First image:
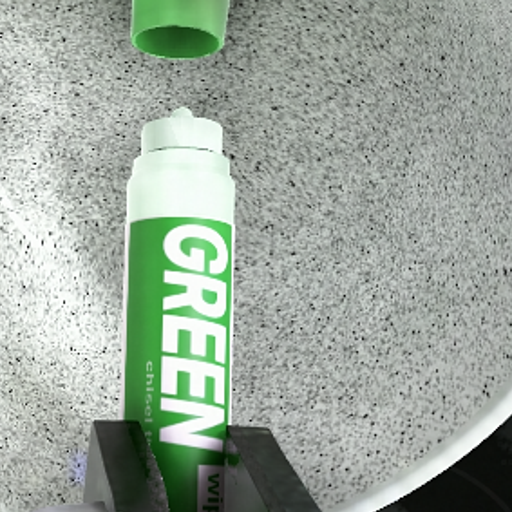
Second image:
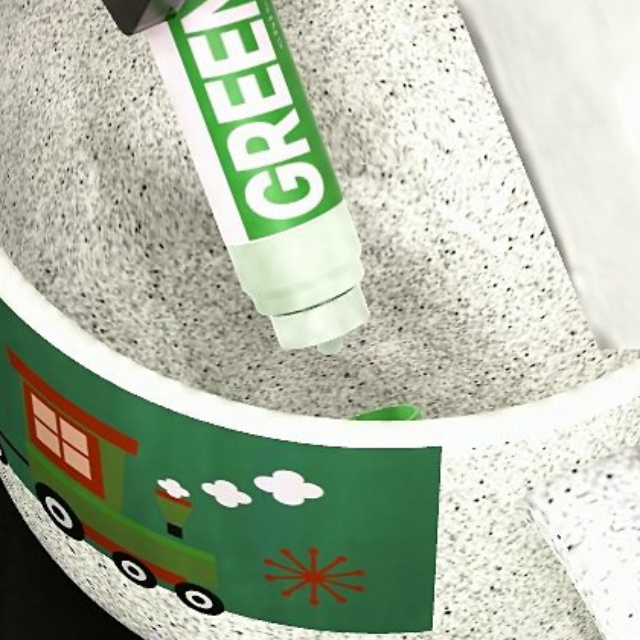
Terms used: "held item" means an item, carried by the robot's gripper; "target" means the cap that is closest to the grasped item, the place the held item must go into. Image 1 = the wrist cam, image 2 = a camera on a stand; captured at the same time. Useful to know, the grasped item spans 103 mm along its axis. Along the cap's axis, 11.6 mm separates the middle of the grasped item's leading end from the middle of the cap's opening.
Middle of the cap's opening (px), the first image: (176, 42)
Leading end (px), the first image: (182, 107)
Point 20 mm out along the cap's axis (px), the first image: (166, 155)
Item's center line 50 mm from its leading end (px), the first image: (174, 401)
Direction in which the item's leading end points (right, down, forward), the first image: [0.05, -0.99, 0.12]
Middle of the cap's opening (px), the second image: (367, 424)
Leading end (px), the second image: (334, 353)
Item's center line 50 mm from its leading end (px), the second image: (211, 24)
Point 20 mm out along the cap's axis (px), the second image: (326, 293)
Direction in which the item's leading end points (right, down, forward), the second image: [0.33, 0.91, 0.24]
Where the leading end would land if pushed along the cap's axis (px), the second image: (358, 429)
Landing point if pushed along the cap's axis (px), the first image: (188, 42)

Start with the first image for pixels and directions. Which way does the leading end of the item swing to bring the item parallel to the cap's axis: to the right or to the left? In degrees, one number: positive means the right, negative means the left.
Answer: 4

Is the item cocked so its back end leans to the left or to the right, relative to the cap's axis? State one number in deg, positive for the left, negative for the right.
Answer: -4

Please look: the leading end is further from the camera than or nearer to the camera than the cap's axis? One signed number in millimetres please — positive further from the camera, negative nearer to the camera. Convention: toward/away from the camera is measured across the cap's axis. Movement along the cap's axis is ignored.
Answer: -0.2

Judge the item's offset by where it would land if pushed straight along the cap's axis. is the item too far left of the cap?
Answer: no
